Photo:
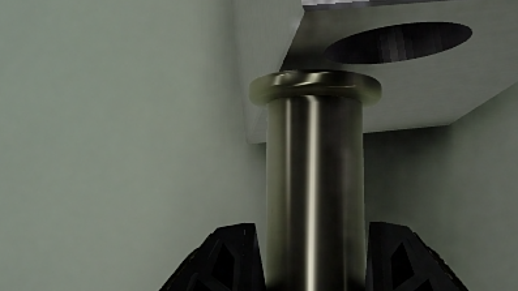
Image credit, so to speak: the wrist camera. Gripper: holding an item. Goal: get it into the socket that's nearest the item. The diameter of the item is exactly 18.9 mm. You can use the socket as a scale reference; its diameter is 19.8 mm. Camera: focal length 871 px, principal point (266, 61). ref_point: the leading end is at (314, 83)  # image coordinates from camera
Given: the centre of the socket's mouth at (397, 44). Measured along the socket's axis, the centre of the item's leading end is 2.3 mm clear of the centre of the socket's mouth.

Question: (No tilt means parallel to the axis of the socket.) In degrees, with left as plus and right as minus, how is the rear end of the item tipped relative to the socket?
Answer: +6.7°
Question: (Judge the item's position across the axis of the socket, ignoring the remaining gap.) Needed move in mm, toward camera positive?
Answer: 6.7 mm
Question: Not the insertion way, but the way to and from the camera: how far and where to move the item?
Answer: 6.7 mm closer to the camera
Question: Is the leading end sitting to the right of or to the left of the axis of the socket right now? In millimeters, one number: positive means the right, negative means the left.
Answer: -12.0
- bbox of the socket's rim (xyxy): [324, 21, 472, 64]
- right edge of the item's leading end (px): (381, 82)
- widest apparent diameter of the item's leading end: 134 px
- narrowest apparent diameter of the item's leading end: 30 px
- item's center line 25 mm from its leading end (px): (315, 265)
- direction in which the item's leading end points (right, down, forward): [0.01, -0.97, 0.25]
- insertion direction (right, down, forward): [-0.11, -0.96, 0.25]
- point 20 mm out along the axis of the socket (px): (420, 194)
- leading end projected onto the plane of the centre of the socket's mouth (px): (312, 68)
